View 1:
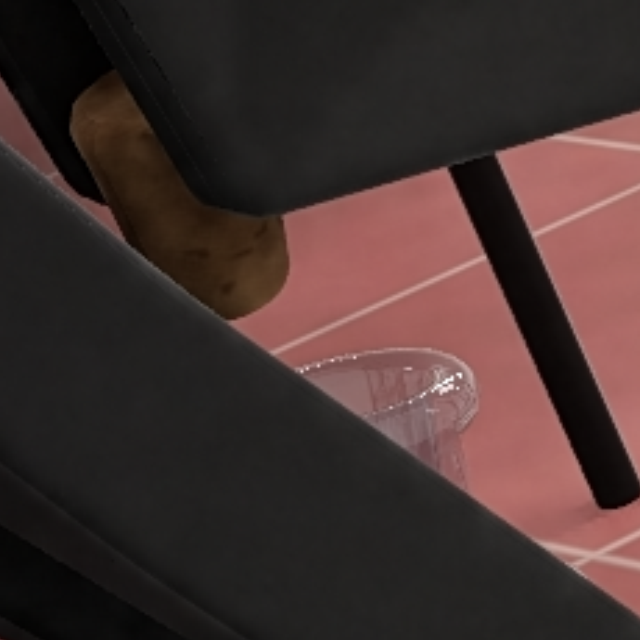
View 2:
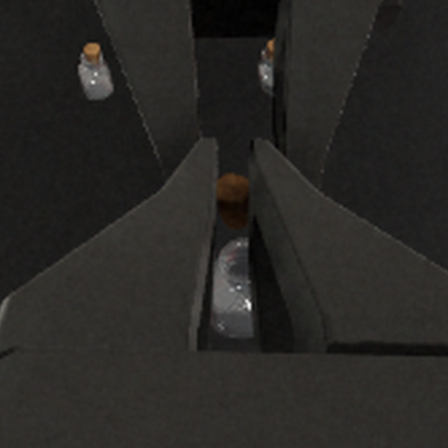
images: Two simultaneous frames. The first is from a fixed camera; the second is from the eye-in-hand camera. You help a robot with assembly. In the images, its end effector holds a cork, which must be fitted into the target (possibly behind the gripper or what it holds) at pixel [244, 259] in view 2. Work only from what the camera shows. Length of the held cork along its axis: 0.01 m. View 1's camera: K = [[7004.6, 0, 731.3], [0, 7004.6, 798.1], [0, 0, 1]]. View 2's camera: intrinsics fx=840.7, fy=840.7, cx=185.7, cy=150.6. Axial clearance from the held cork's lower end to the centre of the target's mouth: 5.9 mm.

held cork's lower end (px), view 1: (227, 300)
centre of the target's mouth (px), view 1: (347, 389)
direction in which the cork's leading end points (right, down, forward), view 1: [0.21, 0.83, 0.51]
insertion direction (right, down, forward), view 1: [0.21, 0.91, 0.36]
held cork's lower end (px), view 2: (237, 220)
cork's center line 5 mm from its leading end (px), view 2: (234, 204)
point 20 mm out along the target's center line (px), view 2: (245, 202)
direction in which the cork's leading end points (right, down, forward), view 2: [0.18, 0.69, 0.70]
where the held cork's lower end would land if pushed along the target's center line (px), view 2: (237, 237)
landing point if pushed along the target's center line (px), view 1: (263, 440)
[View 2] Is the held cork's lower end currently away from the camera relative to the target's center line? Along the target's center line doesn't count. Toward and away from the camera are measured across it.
yes
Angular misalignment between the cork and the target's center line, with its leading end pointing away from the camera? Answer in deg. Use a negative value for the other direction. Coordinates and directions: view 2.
-6
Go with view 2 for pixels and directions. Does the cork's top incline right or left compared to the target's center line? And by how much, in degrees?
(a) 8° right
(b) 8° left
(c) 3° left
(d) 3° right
b
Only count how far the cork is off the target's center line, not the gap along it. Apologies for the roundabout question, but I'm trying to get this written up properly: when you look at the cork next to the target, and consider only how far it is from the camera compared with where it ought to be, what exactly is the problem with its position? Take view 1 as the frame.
It's too close to the camera
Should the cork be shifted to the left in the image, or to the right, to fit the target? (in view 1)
It should be shifted to the right.
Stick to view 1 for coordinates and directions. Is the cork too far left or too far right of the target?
left
